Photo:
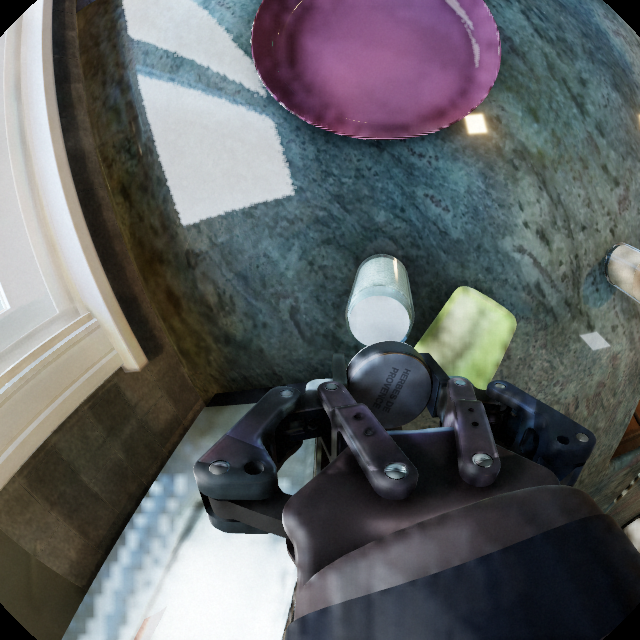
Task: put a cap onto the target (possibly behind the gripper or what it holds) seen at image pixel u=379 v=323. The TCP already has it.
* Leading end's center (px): (385, 379)
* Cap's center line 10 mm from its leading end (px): (389, 388)
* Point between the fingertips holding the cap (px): (380, 368)
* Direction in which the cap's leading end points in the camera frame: [0.05, -0.27, 0.96]
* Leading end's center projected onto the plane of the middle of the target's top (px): (387, 346)

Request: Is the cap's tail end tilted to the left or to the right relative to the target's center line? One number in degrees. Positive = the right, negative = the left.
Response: 10

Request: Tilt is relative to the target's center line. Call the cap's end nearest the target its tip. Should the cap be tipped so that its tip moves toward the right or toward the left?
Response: Its tip should move toward the right.

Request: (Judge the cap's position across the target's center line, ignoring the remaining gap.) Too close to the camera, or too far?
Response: Too far.

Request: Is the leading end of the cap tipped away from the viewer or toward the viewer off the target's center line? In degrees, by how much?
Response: 12° away
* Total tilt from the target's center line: 15°
